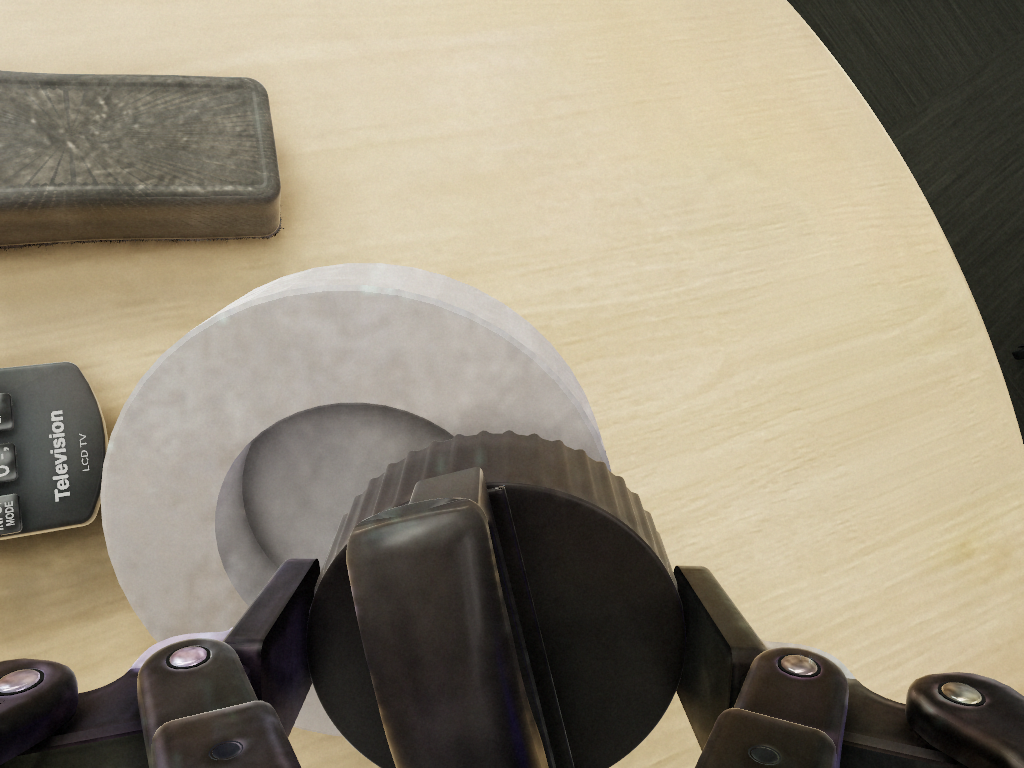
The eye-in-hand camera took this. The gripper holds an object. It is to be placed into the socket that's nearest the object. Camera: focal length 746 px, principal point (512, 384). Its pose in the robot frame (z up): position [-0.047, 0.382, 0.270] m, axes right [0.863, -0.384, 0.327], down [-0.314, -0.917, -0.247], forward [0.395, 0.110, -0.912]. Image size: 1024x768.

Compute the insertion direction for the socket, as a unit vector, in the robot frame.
[0.47, 0.41, -0.78]

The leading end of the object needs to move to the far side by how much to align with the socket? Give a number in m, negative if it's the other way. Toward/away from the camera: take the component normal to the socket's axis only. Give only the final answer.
0.011

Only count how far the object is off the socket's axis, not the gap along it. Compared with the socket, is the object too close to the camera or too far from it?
Too close

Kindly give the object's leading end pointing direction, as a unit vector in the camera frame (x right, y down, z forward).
[-0.02, -0.33, 0.94]

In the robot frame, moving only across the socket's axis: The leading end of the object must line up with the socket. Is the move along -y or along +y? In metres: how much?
0.008 m +y

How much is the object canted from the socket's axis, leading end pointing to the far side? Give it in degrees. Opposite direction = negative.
0

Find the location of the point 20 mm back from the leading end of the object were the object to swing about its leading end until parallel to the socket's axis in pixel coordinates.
(497, 651)

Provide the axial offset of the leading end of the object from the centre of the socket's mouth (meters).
0.027

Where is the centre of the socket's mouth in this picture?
(362, 538)

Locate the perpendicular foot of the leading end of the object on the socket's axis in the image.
(339, 607)

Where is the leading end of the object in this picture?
(497, 585)

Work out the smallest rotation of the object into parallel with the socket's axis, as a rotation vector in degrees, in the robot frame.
[0, 0, 0]

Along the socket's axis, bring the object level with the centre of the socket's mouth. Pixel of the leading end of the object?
(498, 519)
